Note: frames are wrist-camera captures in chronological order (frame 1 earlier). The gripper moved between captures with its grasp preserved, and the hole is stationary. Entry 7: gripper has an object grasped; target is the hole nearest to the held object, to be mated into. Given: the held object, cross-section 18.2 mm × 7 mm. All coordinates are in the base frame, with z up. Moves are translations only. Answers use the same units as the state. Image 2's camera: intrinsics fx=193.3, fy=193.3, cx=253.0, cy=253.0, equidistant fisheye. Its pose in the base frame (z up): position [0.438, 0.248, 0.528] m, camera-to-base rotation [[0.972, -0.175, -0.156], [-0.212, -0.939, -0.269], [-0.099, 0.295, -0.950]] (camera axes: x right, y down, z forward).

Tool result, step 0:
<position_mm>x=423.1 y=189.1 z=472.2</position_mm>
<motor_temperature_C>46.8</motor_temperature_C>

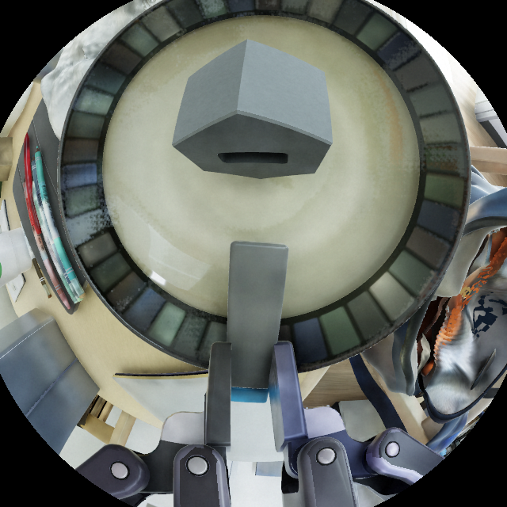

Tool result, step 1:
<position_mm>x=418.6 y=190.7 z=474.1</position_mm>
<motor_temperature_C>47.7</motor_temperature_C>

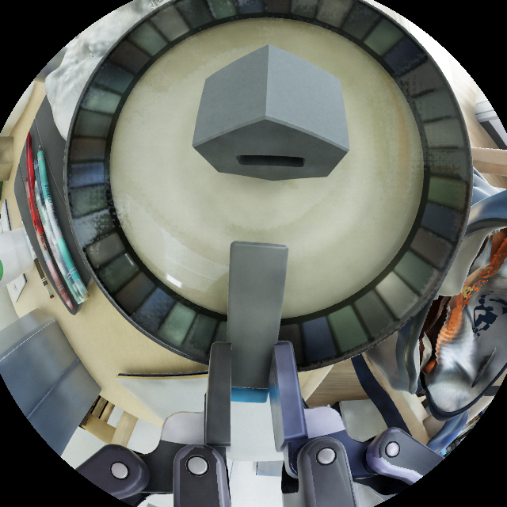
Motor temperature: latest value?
47.7 C
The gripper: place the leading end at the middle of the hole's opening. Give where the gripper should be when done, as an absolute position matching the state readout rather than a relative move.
x=427.0 y=214.1 z=477.5
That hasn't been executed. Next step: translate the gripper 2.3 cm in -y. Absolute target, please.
x=418.6 y=167.7 z=474.1
